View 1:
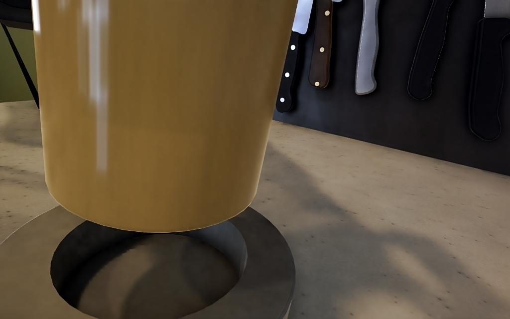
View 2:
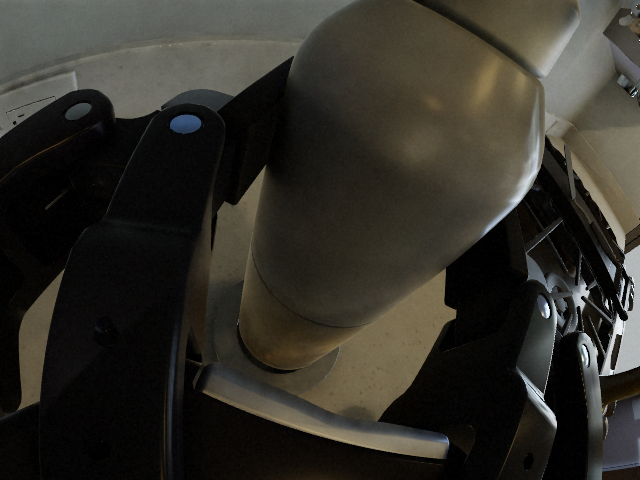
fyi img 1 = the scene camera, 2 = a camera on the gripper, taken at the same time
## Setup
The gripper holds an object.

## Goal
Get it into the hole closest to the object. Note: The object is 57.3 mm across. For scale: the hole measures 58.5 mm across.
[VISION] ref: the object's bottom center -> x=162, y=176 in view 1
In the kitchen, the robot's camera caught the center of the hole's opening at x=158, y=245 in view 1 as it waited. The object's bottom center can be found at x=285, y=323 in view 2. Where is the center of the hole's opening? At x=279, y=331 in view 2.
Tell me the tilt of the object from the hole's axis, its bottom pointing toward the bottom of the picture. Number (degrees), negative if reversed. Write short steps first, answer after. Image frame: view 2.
Bottom at x=285, y=323
50 mm back along its center line: x=306, y=291
If it were straight, that would be at x=307, y=297
The difference has a component of 5.2 px toward the top of the picture
At about 2.04 px/mm, that's 5.2 / 2.04 = 2.5 mm
Its upper end leans asin(2.5 / 50) = 3° that way, so its bottom points toward the bottom of the picture
Final answer: 3

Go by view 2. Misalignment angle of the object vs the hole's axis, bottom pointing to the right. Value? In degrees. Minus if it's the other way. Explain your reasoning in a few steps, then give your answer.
Bottom at x=285, y=323
50 mm back along its center line: x=306, y=291
If it were straight, that would be at x=307, y=297
The difference has a component of 1.4 px to the left
At about 2.13 px/mm, that's 1.4 / 2.13 = 0.7 mm
Its upper end leans asin(0.7 / 50) = 1° that way, so its bottom points to the right
Final answer: 1

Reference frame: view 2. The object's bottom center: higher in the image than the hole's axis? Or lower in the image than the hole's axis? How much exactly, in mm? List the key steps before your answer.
Bottom at x=285, y=323, hole at x=279, y=331
Gap along the axis ≈ 24.6 mm
Pushed straight in, it lands at x=278, y=332
Its miss has a component of 0.8 px toward the bottom of the picture
Scale that way ≈ 1.4 px/mm
Offset = 0.8 / 1.4 = 0.6 mm
Final answer: 0.6 mm lower

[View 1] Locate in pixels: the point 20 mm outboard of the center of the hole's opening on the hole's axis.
x=161, y=190

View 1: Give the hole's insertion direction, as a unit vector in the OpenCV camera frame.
[-0.15, 0.93, 0.34]

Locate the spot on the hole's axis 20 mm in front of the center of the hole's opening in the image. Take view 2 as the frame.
x=285, y=324

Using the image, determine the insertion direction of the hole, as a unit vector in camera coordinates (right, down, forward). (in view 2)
[-0.31, 0.50, 0.81]

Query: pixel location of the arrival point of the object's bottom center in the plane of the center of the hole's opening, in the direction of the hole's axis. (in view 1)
x=159, y=244

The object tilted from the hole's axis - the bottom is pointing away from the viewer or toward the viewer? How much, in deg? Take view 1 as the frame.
2 deg away

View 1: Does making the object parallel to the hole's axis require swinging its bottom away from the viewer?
No
